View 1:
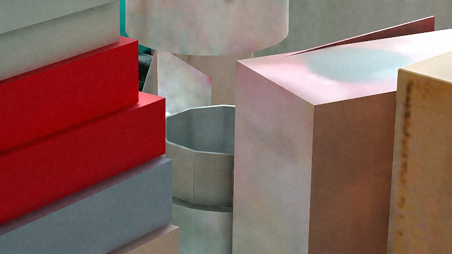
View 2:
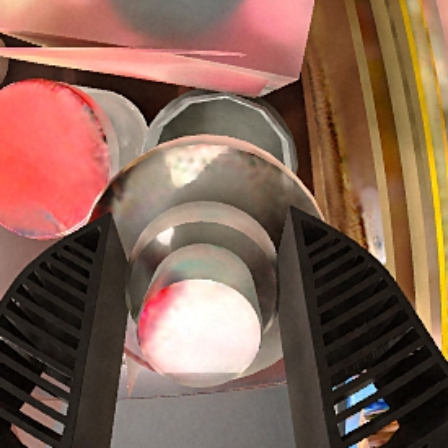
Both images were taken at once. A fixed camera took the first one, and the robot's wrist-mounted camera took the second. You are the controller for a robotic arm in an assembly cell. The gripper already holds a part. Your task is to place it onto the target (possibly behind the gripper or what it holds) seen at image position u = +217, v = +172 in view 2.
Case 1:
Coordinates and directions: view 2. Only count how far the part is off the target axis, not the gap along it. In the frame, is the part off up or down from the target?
down

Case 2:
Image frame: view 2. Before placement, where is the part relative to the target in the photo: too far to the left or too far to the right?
It's too far to the left.

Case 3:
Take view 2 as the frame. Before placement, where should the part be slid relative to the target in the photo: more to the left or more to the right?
It should be slid more to the right.
